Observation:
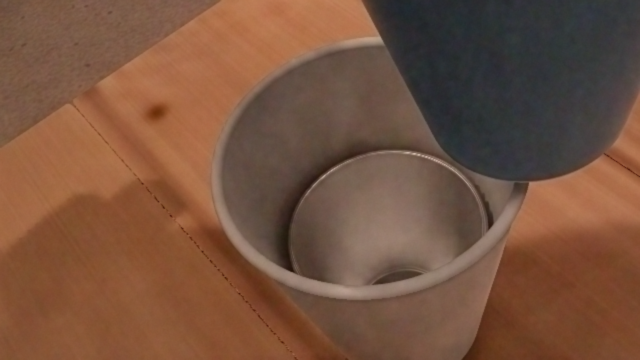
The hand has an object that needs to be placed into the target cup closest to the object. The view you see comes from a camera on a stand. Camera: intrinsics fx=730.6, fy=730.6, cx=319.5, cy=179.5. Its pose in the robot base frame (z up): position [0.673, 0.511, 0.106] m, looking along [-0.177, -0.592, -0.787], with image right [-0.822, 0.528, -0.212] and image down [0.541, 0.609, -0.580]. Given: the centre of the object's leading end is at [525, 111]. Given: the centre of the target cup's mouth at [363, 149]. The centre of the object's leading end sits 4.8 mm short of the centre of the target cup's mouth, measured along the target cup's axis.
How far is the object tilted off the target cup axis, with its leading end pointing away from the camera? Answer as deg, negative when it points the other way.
-3
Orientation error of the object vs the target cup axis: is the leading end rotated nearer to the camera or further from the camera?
nearer
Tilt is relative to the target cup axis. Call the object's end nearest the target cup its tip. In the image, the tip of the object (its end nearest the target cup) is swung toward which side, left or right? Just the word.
right
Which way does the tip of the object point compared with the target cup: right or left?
Right
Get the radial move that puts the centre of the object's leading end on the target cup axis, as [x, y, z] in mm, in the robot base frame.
[39.2, -22.9, 0.0]
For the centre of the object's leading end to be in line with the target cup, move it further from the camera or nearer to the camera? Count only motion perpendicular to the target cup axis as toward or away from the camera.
nearer
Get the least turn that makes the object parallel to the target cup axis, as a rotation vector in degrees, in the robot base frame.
[-3, 0, 0]
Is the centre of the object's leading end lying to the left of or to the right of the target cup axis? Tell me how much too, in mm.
45.3 mm right
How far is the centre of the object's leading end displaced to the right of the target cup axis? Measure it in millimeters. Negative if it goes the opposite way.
45.3
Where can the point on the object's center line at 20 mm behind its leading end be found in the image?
[522, 56]
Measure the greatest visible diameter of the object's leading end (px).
194
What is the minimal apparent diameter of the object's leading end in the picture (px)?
137
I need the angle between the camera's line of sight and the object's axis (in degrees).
43
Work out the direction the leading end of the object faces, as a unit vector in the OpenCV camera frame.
[0.25, 0.61, 0.75]
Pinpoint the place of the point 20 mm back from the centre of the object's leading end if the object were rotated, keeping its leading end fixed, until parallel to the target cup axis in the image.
[526, 58]
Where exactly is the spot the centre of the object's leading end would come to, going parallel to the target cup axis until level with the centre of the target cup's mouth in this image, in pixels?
[525, 122]
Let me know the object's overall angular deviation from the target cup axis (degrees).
3
